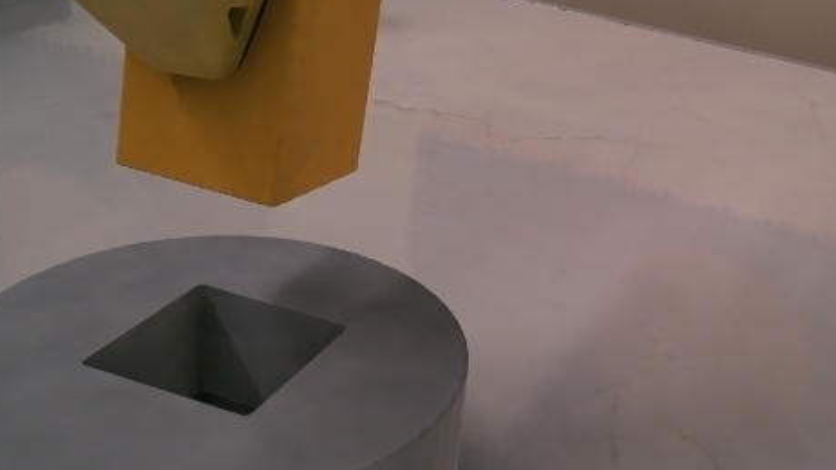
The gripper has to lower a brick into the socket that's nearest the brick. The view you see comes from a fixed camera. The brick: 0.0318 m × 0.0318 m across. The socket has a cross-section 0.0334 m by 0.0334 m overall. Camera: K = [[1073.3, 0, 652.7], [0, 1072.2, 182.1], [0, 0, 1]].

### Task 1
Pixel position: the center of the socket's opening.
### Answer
(221, 344)
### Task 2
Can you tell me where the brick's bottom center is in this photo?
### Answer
(243, 166)
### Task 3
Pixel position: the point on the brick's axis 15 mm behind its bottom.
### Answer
(252, 90)
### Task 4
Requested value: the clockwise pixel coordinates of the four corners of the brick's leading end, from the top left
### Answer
(112, 163), (217, 131), (359, 170), (274, 208)
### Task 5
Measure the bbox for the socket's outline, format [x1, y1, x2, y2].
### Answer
[78, 283, 349, 417]
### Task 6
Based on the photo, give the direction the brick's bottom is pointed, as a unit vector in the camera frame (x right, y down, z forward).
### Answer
[-0.21, 0.94, 0.26]
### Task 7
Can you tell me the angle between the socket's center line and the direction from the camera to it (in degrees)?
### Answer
57.7°
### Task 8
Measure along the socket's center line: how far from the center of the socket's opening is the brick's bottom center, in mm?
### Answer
29 mm
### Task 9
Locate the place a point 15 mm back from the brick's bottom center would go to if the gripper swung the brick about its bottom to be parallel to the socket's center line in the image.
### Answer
(244, 92)
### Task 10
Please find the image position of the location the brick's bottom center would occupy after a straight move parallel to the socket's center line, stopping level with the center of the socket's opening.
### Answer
(241, 300)
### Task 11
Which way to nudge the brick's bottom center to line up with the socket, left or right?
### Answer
Left
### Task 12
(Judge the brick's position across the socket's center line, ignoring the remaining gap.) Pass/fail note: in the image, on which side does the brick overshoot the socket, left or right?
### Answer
Right
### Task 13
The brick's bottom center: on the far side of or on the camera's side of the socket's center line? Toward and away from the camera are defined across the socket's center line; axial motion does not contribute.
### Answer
Far side
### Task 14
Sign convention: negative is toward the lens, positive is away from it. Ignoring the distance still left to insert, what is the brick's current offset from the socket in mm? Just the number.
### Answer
16
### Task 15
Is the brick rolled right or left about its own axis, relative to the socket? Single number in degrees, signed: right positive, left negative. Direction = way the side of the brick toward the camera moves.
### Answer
1.7
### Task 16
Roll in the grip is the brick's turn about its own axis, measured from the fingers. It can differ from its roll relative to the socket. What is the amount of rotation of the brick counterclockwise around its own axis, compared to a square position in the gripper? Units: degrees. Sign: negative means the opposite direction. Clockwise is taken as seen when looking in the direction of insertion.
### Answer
0.5
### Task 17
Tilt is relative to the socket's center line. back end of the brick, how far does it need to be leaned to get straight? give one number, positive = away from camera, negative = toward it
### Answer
-5.6°
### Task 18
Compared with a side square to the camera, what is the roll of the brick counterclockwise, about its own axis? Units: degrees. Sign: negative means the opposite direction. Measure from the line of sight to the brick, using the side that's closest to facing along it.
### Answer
-30.4
